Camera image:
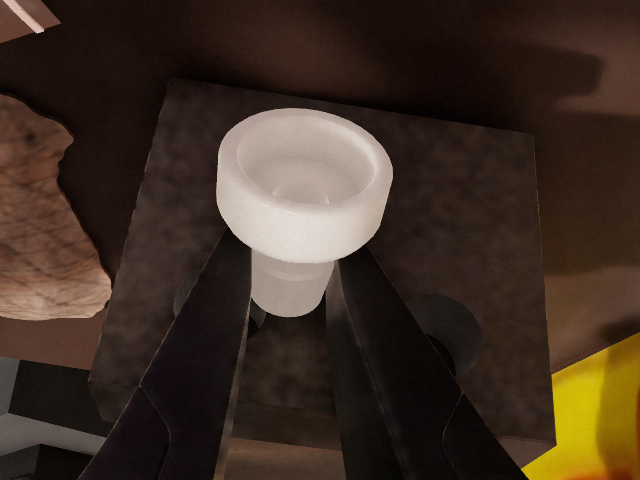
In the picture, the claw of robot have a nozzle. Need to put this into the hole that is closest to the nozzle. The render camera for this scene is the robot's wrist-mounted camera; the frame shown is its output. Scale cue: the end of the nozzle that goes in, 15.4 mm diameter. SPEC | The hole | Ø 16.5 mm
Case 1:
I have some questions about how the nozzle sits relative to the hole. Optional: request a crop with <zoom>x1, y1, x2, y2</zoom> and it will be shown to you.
<zoom>80, 110, 420, 450</zoom>
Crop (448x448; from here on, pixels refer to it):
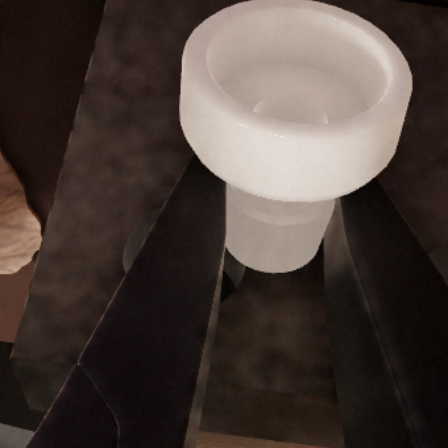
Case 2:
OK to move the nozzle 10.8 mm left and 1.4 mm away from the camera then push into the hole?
Not yet. Swing the nozzle's rear end 16° toward the camera, pivoting on its leading end. Then make that move, and push it straight in.
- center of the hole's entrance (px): x=185, y=256
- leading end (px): x=270, y=239
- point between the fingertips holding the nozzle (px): x=288, y=169
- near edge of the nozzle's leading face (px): x=268, y=277
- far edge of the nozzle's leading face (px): x=273, y=204
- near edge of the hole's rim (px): x=177, y=313
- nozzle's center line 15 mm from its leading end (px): x=284, y=152
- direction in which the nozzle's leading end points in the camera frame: [-0.14, 0.72, 0.68]
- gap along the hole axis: 10.5 mm
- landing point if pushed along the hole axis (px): x=264, y=273
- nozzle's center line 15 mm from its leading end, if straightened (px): x=282, y=179
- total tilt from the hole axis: 16°
